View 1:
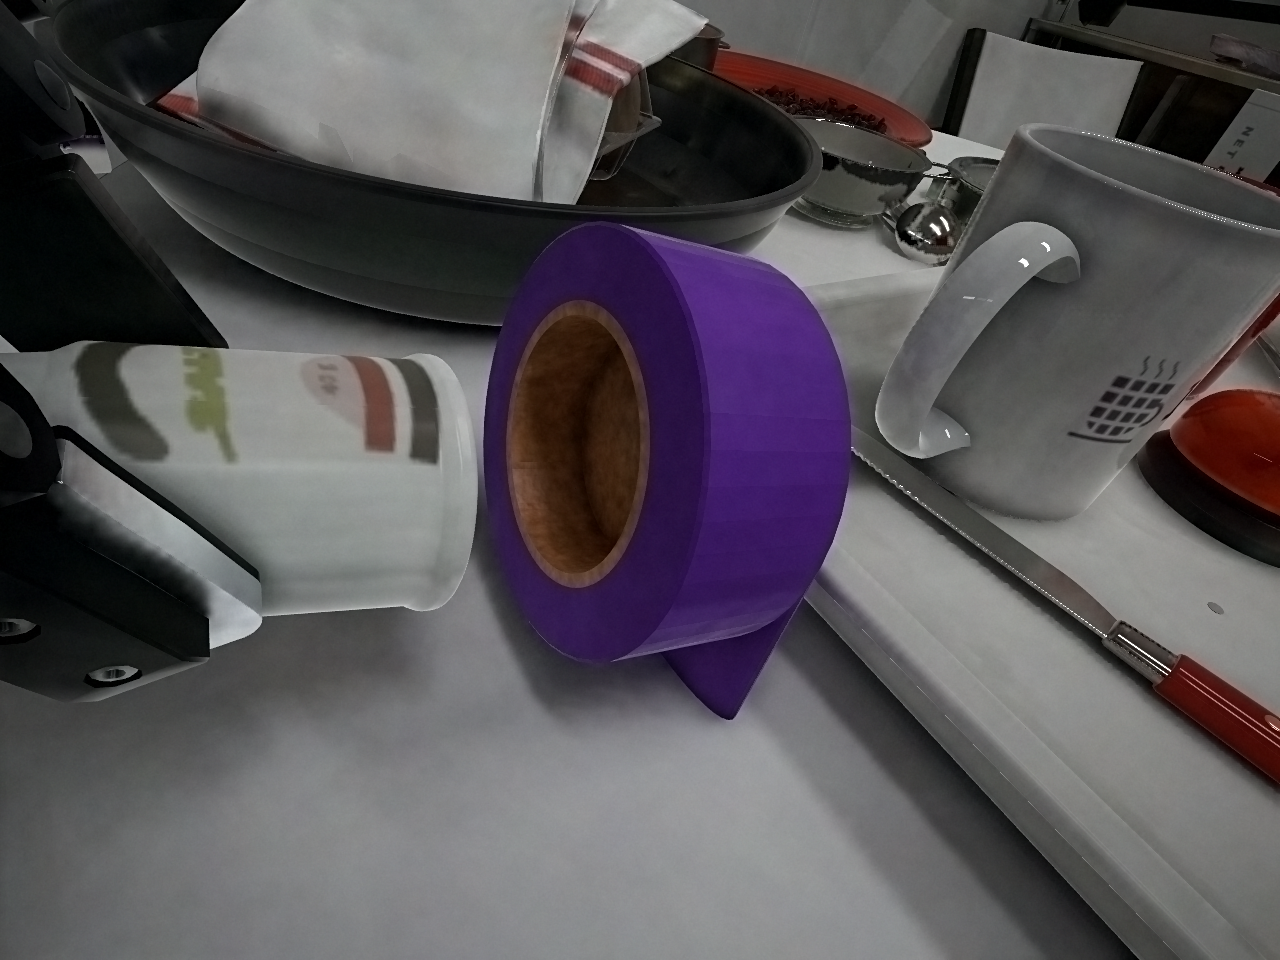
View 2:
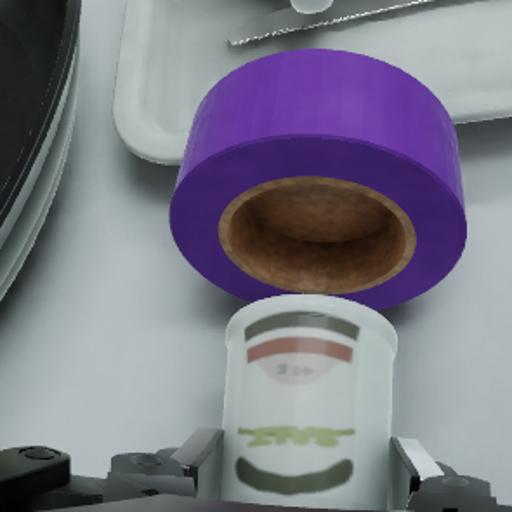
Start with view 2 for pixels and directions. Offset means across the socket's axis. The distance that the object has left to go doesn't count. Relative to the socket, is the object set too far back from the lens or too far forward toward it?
Too far back from the lens, 10.1 mm.

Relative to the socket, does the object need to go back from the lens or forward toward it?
Forward toward the lens, 10.1 mm.

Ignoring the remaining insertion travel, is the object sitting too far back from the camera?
Yes.
